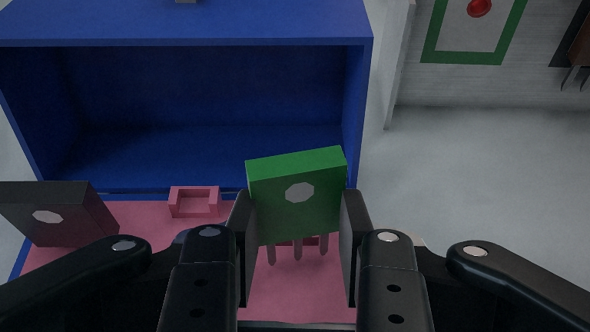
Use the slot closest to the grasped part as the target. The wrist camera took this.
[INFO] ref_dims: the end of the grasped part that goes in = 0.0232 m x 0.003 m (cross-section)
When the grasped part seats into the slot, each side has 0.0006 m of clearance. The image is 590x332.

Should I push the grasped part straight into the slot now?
Not yet. Tilt the grasped part's back end 3.5° towards the camera, pivoting on its lower end. Turn it 12.0° clockwise, as seen from its back end. Shift the grasped part 9.5 mm away from the camera. Then push it straight in.

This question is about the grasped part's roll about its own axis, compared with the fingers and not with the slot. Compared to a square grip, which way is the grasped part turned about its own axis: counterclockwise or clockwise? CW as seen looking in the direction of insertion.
Counterclockwise

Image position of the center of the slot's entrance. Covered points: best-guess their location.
[297, 241]

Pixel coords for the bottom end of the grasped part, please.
[297, 259]

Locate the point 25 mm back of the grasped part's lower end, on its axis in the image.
[297, 220]

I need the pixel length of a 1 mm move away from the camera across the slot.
2.2

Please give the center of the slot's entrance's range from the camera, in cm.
19.1 cm

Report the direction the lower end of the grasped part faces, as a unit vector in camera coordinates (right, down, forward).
[0.01, 0.69, 0.73]

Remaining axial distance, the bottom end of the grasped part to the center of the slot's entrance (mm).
2.7 mm

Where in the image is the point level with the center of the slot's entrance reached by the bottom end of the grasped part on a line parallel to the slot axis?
[297, 262]
